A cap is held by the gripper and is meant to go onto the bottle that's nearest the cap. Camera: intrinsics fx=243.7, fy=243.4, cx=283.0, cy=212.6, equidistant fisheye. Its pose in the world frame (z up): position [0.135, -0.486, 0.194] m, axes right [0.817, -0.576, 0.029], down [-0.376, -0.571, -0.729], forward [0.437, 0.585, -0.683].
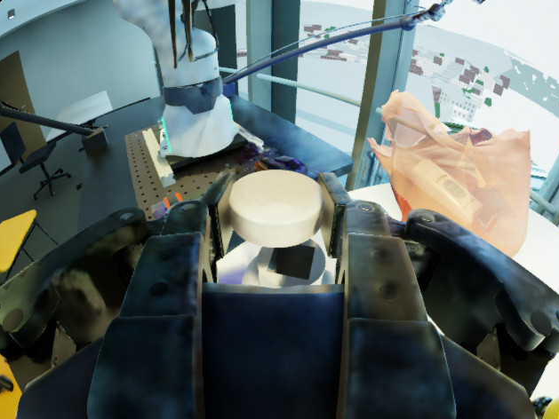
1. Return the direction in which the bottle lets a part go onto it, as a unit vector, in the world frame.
[0.00, 0.00, -1.00]
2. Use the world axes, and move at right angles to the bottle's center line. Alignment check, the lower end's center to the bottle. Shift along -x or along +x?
+x
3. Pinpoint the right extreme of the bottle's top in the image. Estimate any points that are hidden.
(325, 260)
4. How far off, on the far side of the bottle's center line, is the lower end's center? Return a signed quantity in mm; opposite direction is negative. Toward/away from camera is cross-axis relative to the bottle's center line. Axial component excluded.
+3
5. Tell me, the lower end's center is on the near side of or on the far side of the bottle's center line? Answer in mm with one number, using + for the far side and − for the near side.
+3
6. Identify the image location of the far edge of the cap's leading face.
(278, 190)
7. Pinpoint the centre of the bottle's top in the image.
(291, 258)
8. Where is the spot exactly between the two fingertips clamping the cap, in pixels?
(276, 191)
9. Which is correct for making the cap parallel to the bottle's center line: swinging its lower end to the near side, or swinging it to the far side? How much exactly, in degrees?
5.5° to the far side
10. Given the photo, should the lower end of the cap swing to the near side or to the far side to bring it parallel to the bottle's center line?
Far side
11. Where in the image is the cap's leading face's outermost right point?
(322, 217)
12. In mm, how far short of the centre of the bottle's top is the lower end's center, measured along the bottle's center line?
27 mm
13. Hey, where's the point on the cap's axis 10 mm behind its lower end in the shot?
(276, 196)
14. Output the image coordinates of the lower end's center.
(276, 215)
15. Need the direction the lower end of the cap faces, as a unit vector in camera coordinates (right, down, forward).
[-0.03, 0.79, 0.61]
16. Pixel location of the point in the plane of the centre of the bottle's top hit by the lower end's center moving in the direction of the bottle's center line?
(275, 253)
